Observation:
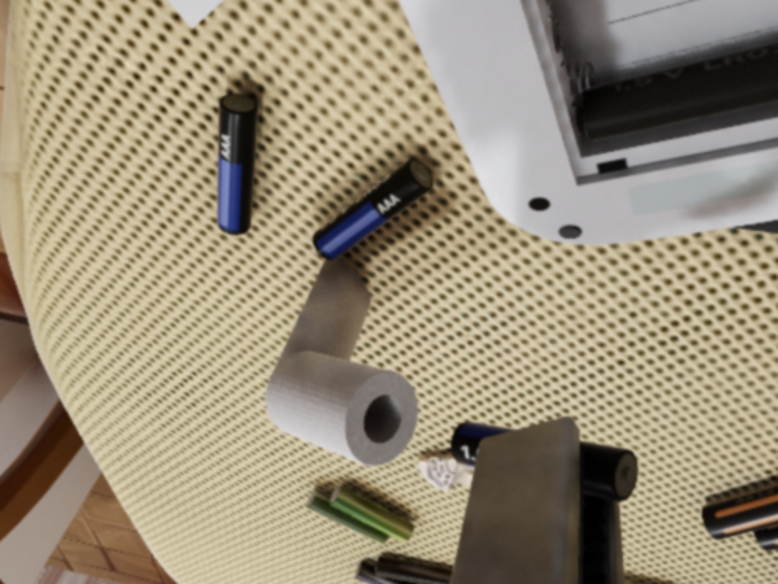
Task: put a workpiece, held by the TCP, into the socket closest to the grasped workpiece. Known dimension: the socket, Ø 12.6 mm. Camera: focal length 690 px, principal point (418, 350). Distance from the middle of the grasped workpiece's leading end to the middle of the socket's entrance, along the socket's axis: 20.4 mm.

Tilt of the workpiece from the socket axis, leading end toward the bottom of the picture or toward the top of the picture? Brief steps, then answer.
Leading end at (463, 442)
30 mm back along its center line: (569, 464)
If it were straight, that would be at (566, 475)
The difference has a component of 11.7 px toward the top of the picture
At about 4.75 px/mm, that's 11.7 / 4.75 = 2.5 mm
Its back end leans asin(2.5 / 30) = 5° that way, so its leading end points toward the bottom of the picture
Final answer: Down
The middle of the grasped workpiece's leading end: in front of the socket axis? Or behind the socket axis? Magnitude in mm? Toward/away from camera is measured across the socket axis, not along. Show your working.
Leading end at (463, 442), socket at (383, 419)
Gap along the axis ≈ 20.4 mm
Pushed straight in, it lands at (407, 424)
Its miss has a component of 24.6 px away from the viewer
Scale that way ≈ 2.79 px/mm
Offset = 24.6 / 2.79 = 8.8 mm
Final answer: 8.8 mm behind
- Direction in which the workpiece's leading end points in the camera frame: [-0.70, -0.06, 0.71]
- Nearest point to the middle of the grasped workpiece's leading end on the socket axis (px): (439, 437)
